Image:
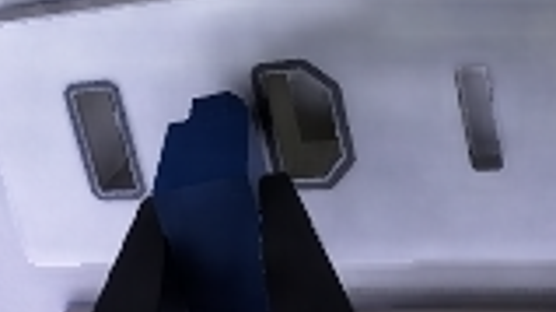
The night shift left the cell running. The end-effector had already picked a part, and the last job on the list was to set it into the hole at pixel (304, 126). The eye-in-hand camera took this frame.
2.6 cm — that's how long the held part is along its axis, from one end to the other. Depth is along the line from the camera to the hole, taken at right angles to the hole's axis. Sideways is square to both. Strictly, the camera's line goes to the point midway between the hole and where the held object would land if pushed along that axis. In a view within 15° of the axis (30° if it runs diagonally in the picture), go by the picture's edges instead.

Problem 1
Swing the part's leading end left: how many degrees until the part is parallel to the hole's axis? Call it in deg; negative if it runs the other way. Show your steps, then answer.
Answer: Leading end at [229, 138]
20 mm back along its center line: [223, 222]
If it were straight, that would be at [184, 215]
The difference has a component of 38.3 px right
At about 7.55 px/mm, that's 38.3 / 7.55 = 5.1 mm
Its tail end leans asin(5.1 / 20) = 15° that way, so its leading end points left
Answer: -15
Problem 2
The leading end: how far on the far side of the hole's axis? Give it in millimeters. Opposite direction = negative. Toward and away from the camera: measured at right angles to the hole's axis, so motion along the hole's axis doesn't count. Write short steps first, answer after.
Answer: Leading end at [229, 138], hole at [304, 126]
Gap along the axis ≈ 2.9 mm
Pushed straight in, it lands at [235, 129]
Its miss has a component of 36.0 px farther from the camera
Scale that way ≈ 5.31 px/mm
Offset = 36.0 / 5.31 = 6.8 mm
Answer: 6.8
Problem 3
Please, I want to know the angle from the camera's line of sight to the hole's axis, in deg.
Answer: 31 deg
